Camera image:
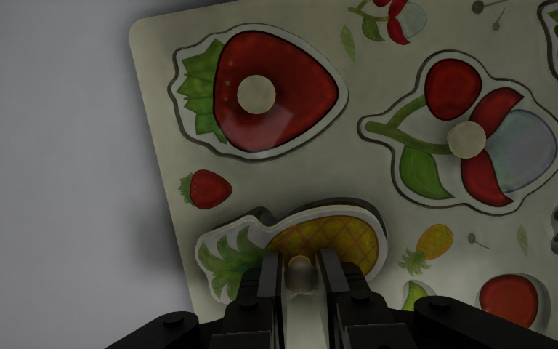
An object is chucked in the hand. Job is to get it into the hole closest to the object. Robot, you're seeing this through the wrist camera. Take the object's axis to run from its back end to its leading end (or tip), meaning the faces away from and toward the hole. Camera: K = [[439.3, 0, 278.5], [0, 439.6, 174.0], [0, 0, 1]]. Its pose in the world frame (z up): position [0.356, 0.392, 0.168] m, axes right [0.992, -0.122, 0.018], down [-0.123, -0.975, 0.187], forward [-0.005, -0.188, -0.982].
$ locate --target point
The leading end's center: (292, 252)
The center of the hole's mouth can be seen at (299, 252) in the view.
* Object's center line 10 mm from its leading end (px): (293, 270)
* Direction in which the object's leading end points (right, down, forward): [-0.01, -0.45, 0.89]
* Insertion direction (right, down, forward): [-0.02, -0.19, 0.98]
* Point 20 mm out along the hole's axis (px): (303, 273)
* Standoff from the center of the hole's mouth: 8.7 mm
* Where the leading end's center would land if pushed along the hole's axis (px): (291, 244)
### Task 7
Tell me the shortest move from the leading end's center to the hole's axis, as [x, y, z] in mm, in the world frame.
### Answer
[2.8, -3.7, 0.0]
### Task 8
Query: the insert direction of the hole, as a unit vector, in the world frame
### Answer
[0.00, 0.00, -1.00]
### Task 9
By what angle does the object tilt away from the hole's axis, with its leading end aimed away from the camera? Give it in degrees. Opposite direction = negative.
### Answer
-16
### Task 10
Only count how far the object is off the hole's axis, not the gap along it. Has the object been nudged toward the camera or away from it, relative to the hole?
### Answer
Toward it
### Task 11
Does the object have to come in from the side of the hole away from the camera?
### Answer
No
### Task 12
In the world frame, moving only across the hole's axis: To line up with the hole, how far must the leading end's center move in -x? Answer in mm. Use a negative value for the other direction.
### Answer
-2.8
